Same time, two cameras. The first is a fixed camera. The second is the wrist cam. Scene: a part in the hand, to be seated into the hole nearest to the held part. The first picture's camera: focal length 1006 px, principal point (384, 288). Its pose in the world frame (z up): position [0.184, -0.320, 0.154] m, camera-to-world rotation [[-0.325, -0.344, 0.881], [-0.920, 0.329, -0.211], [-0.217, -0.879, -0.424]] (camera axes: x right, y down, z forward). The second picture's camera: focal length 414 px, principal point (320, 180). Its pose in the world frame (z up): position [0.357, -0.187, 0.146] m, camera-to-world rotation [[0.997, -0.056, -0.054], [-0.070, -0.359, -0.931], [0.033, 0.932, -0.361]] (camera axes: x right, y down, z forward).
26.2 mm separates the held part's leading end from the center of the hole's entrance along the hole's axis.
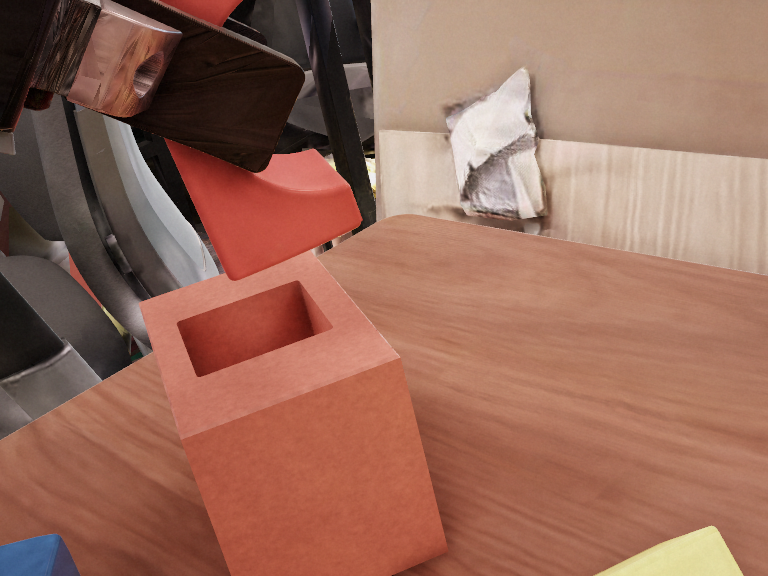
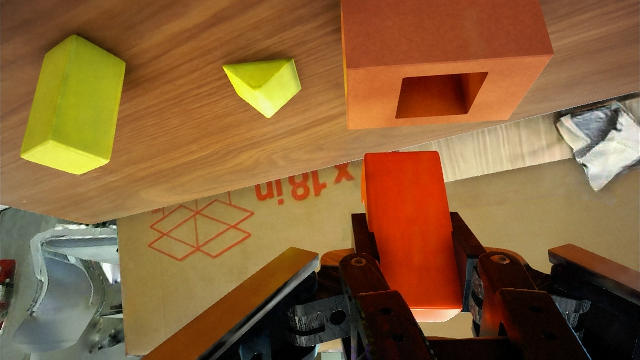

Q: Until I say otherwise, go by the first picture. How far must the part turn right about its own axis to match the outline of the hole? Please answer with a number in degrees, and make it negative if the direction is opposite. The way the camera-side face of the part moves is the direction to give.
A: 2

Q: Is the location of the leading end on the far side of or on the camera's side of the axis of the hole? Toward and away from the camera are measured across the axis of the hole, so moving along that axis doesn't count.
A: Camera's side

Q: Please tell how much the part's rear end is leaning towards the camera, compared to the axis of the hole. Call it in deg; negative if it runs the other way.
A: 1

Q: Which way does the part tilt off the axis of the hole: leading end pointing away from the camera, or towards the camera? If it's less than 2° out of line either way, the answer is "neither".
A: neither

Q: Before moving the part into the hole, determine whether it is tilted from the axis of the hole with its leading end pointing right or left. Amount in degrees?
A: 6° right
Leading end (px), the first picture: (284, 232)
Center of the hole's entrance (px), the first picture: (251, 325)
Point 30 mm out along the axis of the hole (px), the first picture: (214, 208)
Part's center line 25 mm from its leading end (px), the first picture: (239, 124)
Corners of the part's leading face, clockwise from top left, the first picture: (210, 237), (329, 186), (366, 227), (232, 286)
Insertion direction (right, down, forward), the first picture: [0.22, 0.88, 0.42]
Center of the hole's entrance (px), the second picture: (437, 97)
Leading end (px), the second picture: (396, 167)
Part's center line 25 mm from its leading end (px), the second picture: (402, 223)
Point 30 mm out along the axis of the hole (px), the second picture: (448, 163)
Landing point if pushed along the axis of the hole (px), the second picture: (390, 113)
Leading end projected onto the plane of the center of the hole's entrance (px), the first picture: (315, 340)

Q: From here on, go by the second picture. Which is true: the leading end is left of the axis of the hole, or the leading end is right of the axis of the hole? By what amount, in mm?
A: 20.2 mm left

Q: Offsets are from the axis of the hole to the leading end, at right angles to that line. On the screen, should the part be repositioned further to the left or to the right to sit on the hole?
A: It should be repositioned further to the right.

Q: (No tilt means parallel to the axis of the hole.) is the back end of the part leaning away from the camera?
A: no

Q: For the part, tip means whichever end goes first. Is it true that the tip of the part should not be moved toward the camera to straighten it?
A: No
